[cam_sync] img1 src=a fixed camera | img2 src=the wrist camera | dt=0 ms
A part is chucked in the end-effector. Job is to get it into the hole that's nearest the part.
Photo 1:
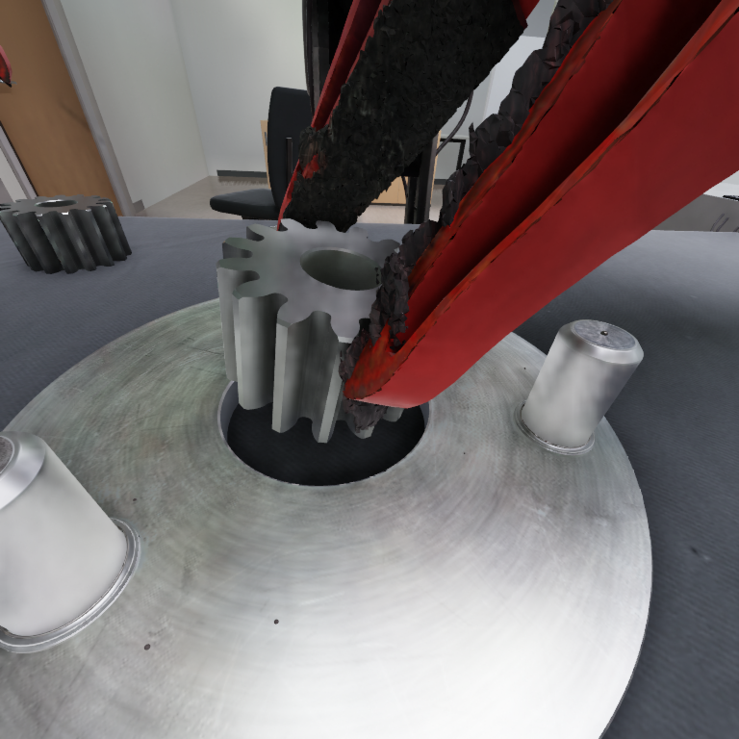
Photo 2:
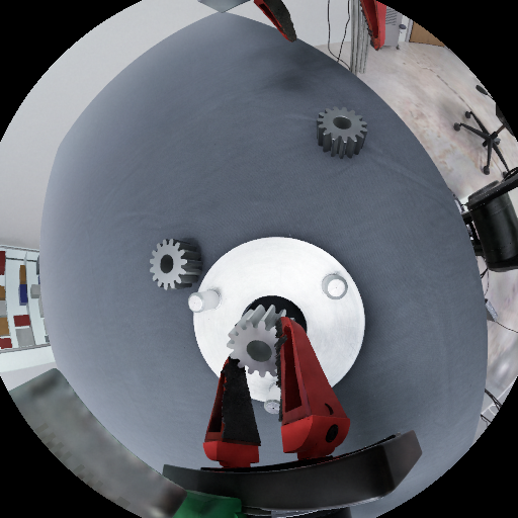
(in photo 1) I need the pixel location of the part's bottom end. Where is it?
(325, 366)
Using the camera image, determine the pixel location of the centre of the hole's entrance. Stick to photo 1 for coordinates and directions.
(328, 394)
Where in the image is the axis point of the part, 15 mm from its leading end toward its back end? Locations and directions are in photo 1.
(334, 313)
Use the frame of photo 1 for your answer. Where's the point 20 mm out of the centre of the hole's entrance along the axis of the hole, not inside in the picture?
(325, 325)
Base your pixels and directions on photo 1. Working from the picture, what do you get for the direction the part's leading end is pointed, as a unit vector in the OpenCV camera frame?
[-0.22, 0.71, 0.67]
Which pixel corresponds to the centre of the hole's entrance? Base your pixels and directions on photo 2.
(272, 329)
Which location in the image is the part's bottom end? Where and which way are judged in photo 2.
(269, 332)
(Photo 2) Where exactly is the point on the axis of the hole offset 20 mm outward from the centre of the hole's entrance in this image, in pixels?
(266, 337)
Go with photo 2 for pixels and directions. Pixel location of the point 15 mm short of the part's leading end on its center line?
(263, 342)
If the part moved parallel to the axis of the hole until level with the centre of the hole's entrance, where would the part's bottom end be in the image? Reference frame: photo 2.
(272, 328)
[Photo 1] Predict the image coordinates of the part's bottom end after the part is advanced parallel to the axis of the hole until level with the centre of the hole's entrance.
(326, 395)
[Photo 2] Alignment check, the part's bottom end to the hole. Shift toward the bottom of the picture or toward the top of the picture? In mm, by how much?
0.3 mm down
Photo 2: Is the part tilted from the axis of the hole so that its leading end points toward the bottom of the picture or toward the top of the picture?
up
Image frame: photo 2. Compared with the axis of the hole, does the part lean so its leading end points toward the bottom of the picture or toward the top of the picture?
up
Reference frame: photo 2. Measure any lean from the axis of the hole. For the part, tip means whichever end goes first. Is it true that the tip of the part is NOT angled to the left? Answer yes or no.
yes
